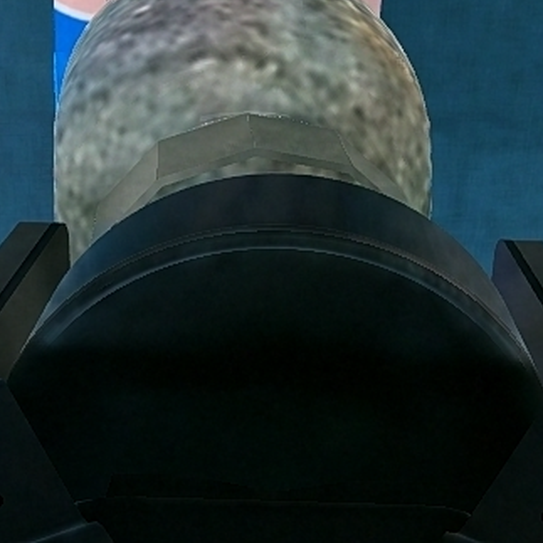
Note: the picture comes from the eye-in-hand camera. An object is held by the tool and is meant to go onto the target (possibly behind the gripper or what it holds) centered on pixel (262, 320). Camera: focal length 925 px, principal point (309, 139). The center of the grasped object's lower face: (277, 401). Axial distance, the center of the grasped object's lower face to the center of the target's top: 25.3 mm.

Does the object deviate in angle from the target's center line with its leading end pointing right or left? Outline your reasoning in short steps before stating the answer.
Leading end at (277, 401)
10 mm back along its center line: (276, 447)
If it were straight, that would be at (287, 450)
The difference has a component of 9.9 px left
At about 8.16 px/mm, that's 9.9 / 8.16 = 1.2 mm
Its rear end leans asin(1.2 / 10) = 7° that way, so its leading end points right
Final answer: right
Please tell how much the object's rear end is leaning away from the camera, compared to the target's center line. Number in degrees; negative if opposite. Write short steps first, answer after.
Leading end at (277, 401)
10 mm back along its center line: (276, 447)
If it were straight, that would be at (287, 450)
The difference has a component of 4.7 px closer to the camera
At about 6.67 px/mm, that's 4.7 / 6.67 = 0.7 mm
Its rear end leans asin(0.7 / 10) = 4° that way, so its leading end points farther from the camera
Final answer: -4
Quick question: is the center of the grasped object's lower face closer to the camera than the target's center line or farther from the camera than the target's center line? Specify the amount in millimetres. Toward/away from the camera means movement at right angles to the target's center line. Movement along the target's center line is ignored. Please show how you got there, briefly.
Leading end at (277, 401), target at (262, 320)
Gap along the axis ≈ 25.3 mm
Pushed straight on, it lands at (259, 306)
Its miss has a component of 14.2 px closer to the camera
Scale that way ≈ 5.48 px/mm
Offset = 14.2 / 5.48 = 2.6 mm
Final answer: 2.6 mm closer
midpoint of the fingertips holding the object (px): (281, 282)
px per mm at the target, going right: 6.3
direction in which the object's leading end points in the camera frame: [-0.02, -0.29, 0.96]
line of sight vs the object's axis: 33 degrees
